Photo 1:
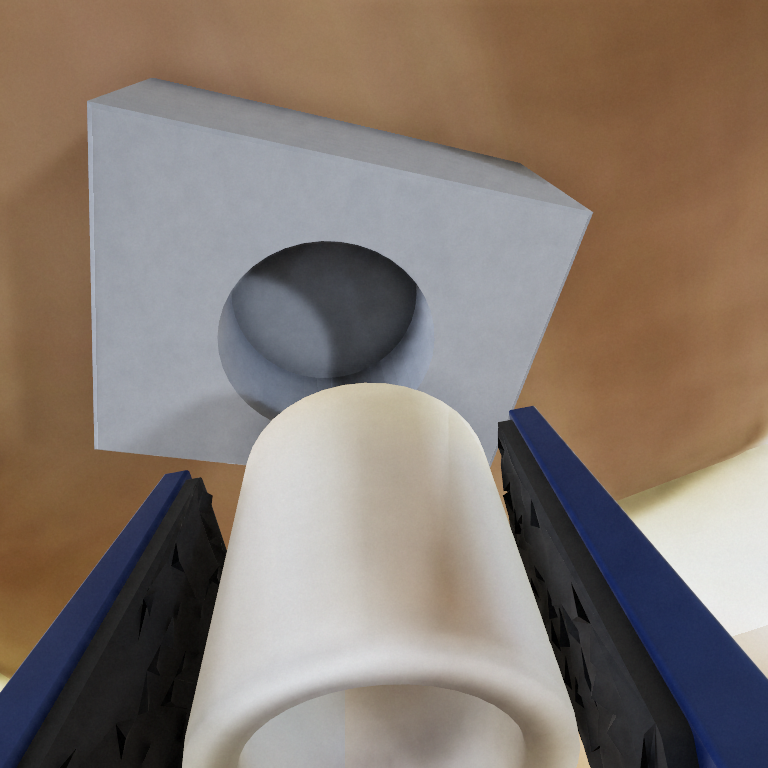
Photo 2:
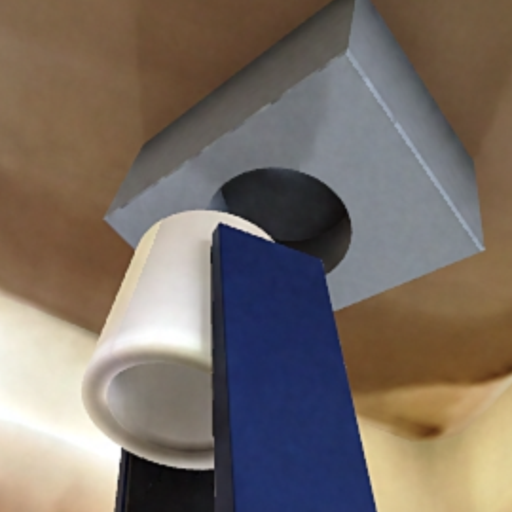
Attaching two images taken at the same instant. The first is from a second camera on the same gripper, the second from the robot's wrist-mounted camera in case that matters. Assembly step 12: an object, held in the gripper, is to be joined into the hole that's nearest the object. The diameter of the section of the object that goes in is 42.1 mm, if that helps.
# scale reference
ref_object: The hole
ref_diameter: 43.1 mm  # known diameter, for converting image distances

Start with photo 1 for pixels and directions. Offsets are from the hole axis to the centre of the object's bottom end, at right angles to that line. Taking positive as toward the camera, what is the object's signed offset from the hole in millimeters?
-13.8 mm

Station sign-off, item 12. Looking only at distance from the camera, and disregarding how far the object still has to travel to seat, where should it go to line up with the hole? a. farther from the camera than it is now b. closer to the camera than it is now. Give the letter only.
b

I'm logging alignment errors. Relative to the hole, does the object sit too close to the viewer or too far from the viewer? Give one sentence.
It sits too far from the viewer.

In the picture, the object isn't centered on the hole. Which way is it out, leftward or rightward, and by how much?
Rightward, 4.8 mm

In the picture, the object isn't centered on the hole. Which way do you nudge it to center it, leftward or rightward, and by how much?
Leftward, 4.8 mm

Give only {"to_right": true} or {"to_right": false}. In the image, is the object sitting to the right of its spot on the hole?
{"to_right": true}

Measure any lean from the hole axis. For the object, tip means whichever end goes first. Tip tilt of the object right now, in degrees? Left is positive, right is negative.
-3°

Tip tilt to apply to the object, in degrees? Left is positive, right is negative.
+3°

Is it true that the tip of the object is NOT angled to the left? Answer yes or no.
yes
